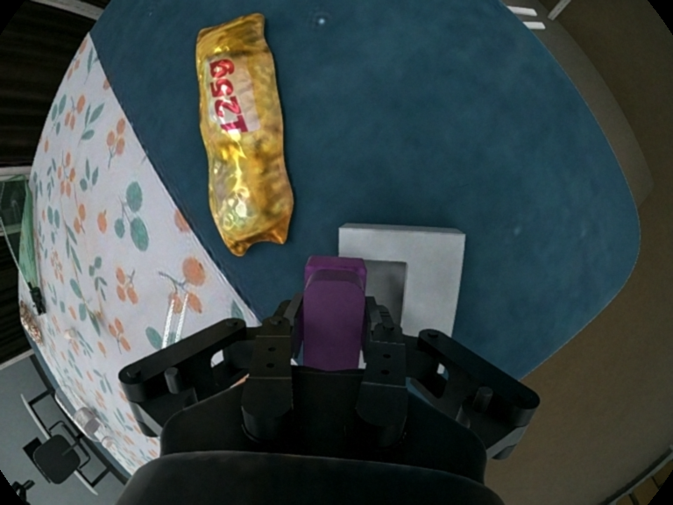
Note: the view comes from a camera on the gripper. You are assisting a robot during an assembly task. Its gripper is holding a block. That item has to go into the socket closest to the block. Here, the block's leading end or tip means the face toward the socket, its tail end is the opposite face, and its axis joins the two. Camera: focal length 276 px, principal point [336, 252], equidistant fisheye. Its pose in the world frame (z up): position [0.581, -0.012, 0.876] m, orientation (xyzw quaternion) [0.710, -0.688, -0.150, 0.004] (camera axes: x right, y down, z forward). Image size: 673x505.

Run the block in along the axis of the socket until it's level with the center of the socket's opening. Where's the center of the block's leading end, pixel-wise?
[338, 300]
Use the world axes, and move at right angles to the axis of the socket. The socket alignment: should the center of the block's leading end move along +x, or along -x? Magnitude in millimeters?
4 mm -x
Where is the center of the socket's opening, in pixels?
[378, 309]
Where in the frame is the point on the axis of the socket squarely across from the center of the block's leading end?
[377, 317]
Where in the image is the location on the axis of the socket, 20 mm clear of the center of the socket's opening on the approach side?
[376, 323]
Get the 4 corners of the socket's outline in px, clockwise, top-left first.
[354, 258], [408, 261], [399, 353], [352, 349]
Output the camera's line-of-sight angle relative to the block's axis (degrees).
25
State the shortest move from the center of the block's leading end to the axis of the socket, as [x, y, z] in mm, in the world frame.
[-4.2, -26.1, 0.0]
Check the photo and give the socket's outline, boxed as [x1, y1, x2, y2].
[352, 258, 408, 353]
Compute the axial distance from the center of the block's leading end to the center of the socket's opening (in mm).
12
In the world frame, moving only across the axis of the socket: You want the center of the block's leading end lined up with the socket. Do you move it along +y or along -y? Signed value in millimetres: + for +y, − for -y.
-26
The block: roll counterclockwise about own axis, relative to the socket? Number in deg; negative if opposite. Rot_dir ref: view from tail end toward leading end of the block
-2
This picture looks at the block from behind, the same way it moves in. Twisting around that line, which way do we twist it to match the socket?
Counterclockwise.
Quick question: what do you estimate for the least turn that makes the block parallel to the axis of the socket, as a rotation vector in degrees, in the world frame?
[-11, 1, 0]
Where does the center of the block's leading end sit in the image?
[334, 307]
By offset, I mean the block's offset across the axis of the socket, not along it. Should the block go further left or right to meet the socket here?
right
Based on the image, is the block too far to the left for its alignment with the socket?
Yes
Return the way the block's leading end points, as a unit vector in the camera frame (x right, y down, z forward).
[0.02, -0.23, 0.97]
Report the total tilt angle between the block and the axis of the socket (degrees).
11
